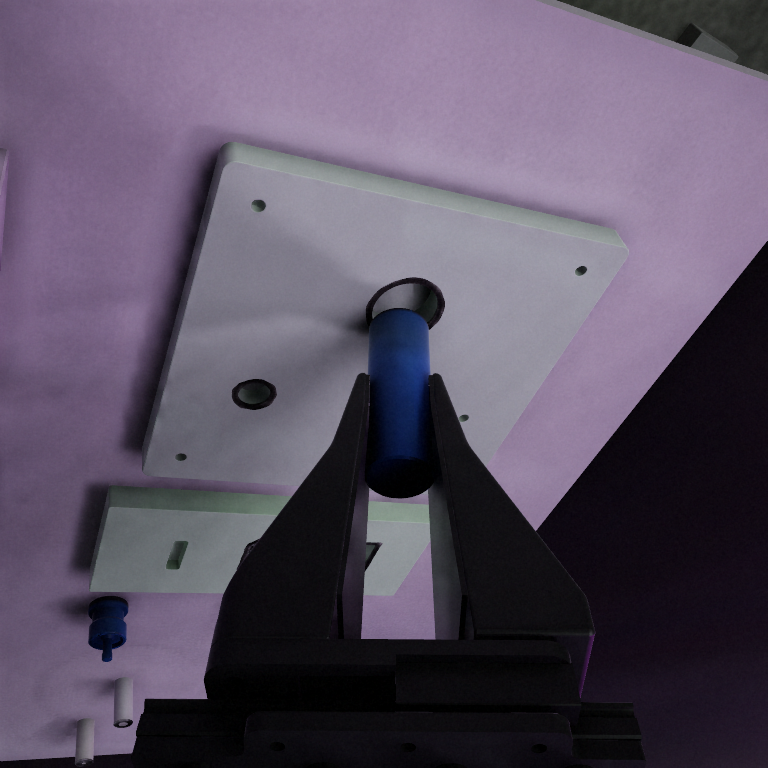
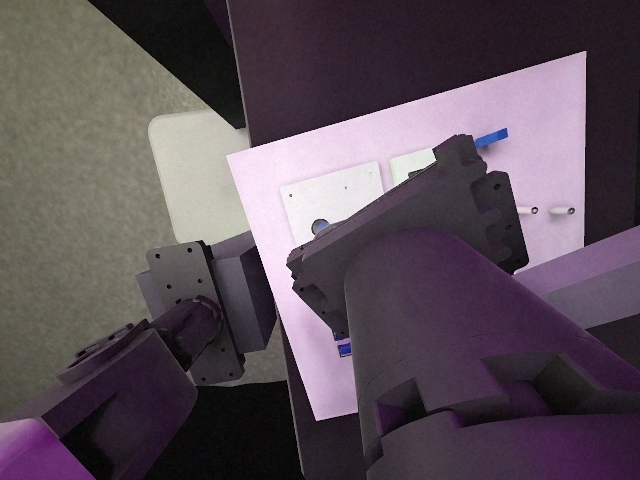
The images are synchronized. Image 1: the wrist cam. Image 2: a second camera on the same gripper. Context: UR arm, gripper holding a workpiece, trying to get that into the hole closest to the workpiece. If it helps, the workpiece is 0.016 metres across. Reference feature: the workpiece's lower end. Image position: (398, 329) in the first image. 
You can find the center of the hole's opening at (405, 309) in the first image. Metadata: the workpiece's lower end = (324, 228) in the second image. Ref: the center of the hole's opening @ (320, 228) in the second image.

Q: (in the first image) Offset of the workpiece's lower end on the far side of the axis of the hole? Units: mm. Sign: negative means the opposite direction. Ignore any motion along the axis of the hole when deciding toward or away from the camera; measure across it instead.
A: +2.3
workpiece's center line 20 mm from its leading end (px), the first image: (399, 383)
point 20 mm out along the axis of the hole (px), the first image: (422, 361)
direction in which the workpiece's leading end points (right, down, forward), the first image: [0.01, -0.73, 0.69]
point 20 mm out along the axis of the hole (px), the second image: (320, 230)
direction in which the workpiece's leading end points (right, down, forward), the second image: [-0.13, -0.36, 0.93]
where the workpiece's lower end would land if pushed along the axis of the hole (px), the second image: (324, 228)
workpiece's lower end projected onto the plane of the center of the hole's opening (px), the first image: (395, 319)
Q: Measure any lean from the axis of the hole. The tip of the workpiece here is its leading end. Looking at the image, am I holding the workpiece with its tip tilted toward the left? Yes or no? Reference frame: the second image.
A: Yes
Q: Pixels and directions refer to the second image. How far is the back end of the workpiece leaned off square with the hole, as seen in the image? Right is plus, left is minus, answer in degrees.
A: 7.2°
